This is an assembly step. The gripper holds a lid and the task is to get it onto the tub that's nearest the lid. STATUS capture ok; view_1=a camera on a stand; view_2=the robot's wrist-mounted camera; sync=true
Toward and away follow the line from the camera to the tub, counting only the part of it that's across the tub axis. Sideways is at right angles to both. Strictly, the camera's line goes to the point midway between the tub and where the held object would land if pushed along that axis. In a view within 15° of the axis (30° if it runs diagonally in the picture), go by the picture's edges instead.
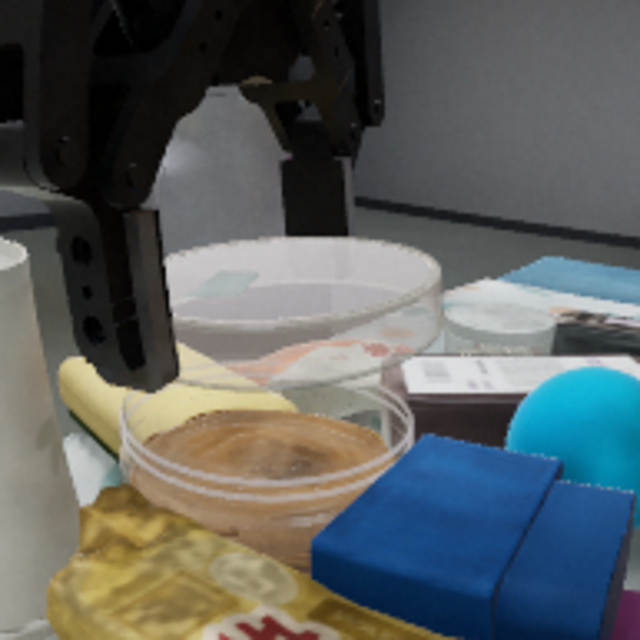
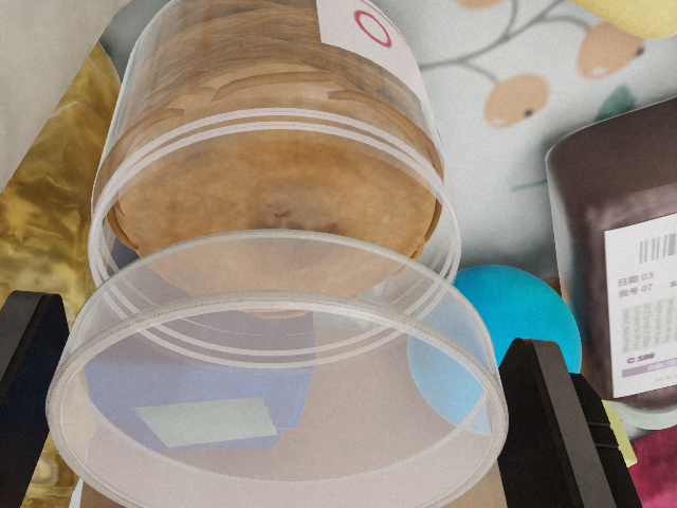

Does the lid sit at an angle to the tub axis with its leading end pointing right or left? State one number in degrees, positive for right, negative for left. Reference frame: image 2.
4
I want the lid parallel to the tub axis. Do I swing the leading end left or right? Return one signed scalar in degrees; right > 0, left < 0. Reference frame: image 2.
-4
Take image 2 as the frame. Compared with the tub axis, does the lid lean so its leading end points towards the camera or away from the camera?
away
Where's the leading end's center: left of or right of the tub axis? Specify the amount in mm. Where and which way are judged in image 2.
0.2 mm right
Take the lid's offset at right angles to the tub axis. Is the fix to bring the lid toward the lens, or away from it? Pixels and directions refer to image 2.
Toward the lens, 5.7 mm.
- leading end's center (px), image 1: x=284, y=326
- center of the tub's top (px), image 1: x=266, y=410
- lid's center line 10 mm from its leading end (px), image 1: x=281, y=288
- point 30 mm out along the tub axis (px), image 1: x=265, y=301
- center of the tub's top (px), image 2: x=280, y=273
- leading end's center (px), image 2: x=285, y=383
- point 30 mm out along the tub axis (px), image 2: x=284, y=396
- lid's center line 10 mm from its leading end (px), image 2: x=282, y=428
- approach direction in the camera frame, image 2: [-0.08, -0.75, 0.66]
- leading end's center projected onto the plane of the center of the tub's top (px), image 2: x=282, y=289
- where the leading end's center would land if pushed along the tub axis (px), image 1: x=285, y=414
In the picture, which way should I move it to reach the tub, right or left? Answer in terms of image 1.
left
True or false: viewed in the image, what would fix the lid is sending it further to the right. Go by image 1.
False
